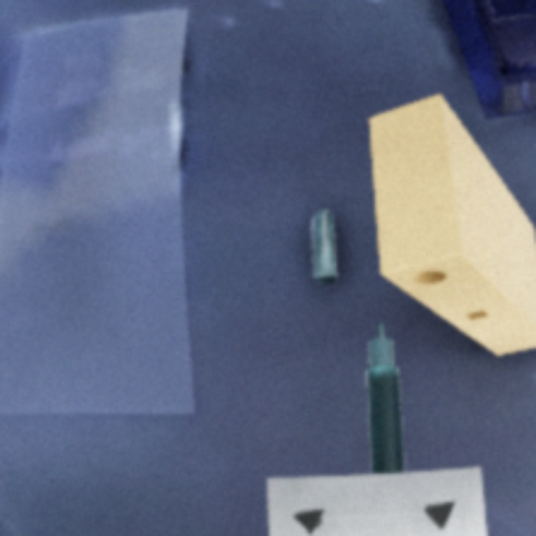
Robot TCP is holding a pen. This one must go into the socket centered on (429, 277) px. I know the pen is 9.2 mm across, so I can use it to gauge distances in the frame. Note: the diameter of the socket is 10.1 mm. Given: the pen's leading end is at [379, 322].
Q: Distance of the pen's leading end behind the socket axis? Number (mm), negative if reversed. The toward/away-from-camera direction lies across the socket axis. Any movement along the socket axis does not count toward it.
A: -1.5
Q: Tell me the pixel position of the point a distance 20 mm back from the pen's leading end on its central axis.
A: [383, 390]
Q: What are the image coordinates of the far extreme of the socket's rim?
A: [429, 283]
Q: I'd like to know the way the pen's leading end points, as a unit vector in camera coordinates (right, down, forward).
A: [-0.07, -0.90, 0.42]
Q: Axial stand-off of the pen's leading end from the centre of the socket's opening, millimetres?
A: 13.1 mm
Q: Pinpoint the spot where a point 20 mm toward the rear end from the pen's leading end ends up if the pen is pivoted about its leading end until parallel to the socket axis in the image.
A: [384, 390]
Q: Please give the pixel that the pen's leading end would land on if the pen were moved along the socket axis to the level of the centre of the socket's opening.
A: [376, 280]
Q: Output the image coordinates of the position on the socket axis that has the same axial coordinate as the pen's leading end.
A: [434, 319]
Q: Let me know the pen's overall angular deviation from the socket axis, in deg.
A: 1.6
